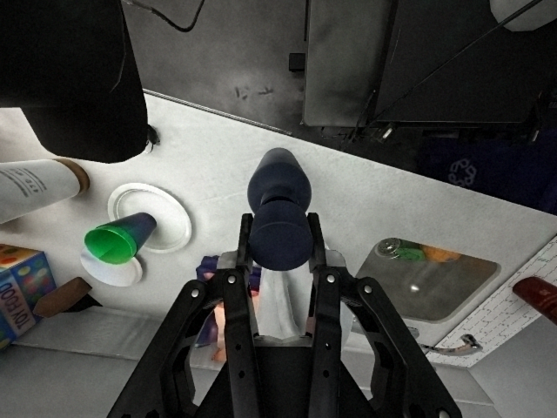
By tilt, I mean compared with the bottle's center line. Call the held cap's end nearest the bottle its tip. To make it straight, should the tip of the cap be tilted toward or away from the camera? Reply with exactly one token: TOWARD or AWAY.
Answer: AWAY
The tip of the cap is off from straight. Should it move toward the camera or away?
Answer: away
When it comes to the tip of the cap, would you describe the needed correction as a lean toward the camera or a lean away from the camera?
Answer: Away
